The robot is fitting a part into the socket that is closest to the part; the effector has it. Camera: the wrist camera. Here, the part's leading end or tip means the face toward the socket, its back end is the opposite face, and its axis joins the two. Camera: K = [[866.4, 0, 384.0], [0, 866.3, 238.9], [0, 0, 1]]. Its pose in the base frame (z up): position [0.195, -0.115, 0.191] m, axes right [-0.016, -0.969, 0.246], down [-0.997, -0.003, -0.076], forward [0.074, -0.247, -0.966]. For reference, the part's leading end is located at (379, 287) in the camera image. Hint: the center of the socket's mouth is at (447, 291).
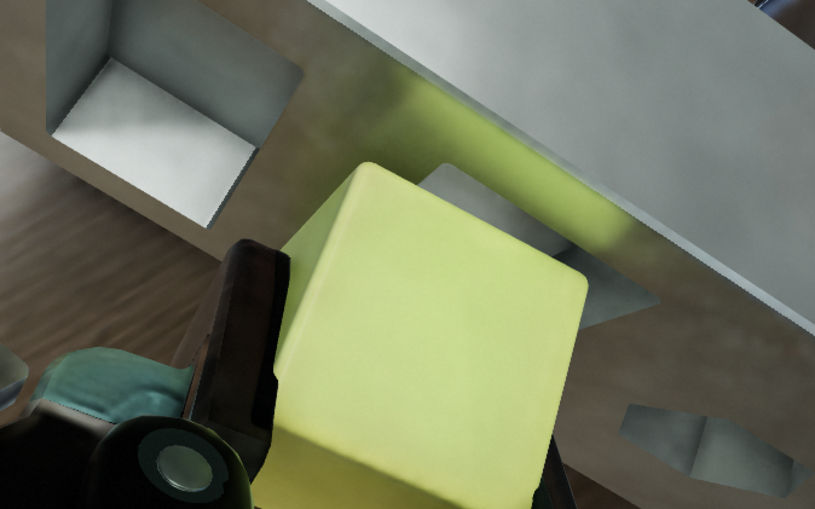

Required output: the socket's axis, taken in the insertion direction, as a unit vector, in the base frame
[0.83, -0.50, -0.23]

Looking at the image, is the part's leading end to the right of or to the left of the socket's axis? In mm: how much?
left, 9 mm

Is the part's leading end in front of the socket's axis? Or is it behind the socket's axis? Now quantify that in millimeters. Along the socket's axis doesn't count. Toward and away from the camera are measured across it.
in front, 3 mm

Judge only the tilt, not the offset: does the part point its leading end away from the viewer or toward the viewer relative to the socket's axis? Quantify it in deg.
away, 1°

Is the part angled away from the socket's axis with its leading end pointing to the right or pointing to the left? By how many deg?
left, 6°

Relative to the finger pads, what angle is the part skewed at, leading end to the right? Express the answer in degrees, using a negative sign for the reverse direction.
+1

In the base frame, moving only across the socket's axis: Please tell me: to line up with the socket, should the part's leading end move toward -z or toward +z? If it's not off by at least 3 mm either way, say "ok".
ok

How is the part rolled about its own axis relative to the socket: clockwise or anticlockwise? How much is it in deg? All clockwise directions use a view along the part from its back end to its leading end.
clockwise, 1°

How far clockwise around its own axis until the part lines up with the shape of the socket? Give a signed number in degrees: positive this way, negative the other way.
-1

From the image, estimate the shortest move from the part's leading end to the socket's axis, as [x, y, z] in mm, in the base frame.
[-5.1, -7.9, -1.1]
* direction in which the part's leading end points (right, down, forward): [0.32, -0.84, 0.43]
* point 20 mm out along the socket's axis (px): (389, 415)
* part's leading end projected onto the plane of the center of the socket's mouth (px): (395, 256)
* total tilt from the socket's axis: 6°
